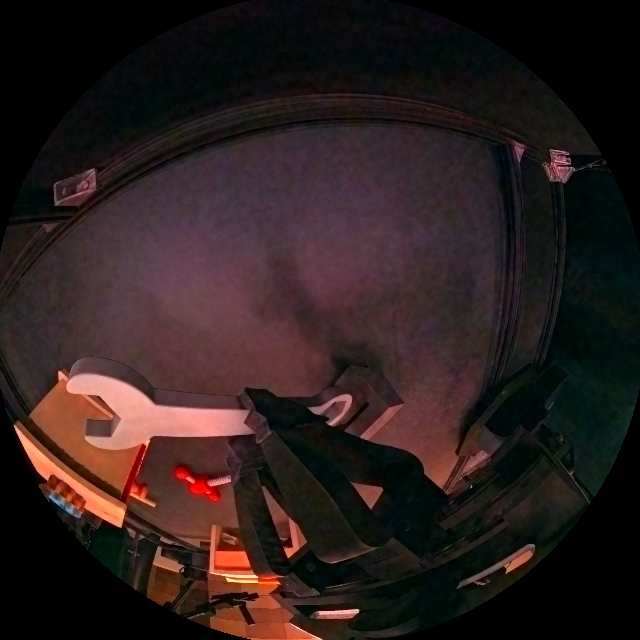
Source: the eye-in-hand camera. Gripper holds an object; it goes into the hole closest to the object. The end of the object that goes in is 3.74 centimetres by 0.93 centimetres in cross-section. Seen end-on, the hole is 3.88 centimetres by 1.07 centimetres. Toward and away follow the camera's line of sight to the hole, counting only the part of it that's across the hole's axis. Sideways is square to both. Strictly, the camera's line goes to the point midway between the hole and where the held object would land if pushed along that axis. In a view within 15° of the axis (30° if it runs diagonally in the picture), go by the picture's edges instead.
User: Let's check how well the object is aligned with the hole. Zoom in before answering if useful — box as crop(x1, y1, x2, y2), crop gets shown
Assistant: crop(160, 240, 460, 540)
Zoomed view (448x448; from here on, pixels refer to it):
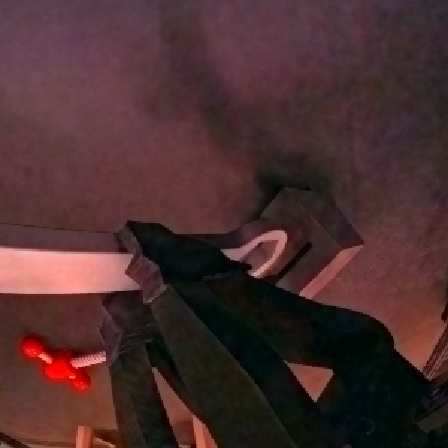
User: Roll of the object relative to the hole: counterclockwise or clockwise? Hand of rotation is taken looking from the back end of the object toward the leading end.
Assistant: counterclockwise
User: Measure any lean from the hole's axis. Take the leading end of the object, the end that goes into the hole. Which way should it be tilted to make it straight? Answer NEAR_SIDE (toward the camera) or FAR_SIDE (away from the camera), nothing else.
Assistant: FAR_SIDE
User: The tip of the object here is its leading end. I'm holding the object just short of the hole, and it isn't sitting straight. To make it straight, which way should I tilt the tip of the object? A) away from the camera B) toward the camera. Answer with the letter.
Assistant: A
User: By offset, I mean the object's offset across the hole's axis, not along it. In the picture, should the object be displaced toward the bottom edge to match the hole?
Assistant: Yes
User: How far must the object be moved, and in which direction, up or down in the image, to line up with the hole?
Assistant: 7.6 mm down
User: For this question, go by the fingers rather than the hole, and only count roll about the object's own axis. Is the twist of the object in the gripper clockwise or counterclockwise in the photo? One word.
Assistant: counterclockwise
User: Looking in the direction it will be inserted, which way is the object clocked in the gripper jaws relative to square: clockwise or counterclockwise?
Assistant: Counterclockwise
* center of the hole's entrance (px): [282, 263]
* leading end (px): [272, 250]
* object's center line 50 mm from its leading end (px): [199, 258]
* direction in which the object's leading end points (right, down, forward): [0.64, 0.23, 0.73]
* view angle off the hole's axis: 31°
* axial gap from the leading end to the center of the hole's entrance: 7.3 mm
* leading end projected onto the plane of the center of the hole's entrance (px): [280, 249]
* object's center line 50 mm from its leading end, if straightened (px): [203, 257]
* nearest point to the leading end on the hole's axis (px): [275, 265]
